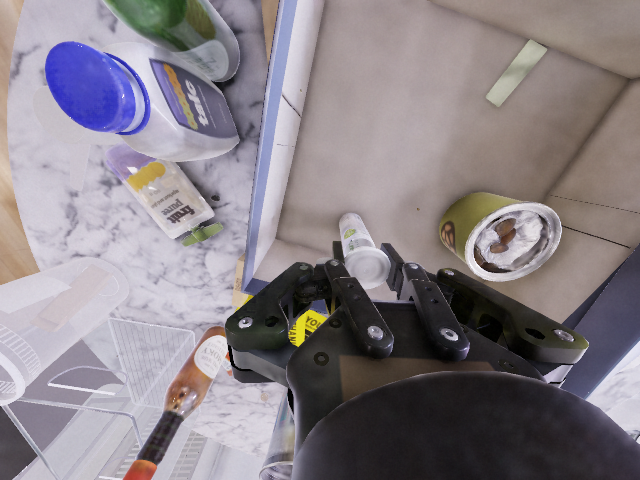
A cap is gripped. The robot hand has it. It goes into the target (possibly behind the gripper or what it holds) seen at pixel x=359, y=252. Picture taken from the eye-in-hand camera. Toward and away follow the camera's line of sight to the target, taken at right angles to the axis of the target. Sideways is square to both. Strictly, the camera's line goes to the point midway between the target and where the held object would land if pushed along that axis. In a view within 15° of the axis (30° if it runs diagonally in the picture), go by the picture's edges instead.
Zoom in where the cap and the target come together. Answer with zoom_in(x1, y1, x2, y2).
zoom_in(310, 210, 410, 310)
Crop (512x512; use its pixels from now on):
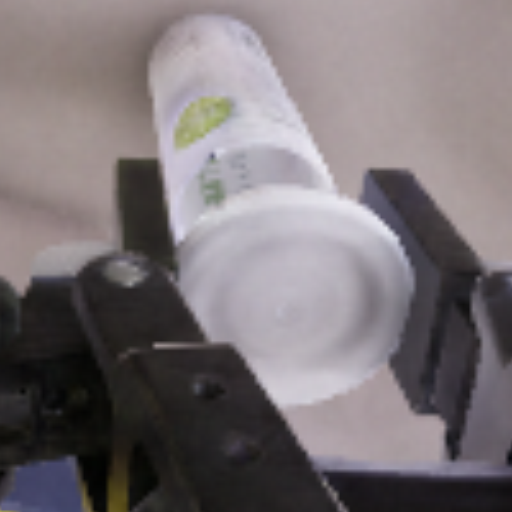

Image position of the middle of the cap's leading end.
[273, 266]

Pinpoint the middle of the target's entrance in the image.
[255, 216]

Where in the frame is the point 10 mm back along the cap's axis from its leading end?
[285, 307]

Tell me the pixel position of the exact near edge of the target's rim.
[233, 148]

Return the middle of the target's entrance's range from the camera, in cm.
19.3 cm

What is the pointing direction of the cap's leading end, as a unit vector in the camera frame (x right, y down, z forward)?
[0.02, -0.46, 0.89]

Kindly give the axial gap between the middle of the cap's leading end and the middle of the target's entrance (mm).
34.5 mm

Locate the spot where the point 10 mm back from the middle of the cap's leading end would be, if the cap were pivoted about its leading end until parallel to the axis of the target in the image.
[284, 302]

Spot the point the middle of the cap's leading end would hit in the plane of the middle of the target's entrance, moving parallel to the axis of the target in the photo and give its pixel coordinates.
[241, 170]

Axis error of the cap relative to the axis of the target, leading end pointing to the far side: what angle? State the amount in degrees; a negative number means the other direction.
-4

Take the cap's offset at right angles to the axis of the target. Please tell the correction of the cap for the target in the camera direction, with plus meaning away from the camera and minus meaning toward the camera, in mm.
+9.5 mm

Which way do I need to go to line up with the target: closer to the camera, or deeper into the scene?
Deeper into the scene.

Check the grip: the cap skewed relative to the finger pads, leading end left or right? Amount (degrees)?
0°
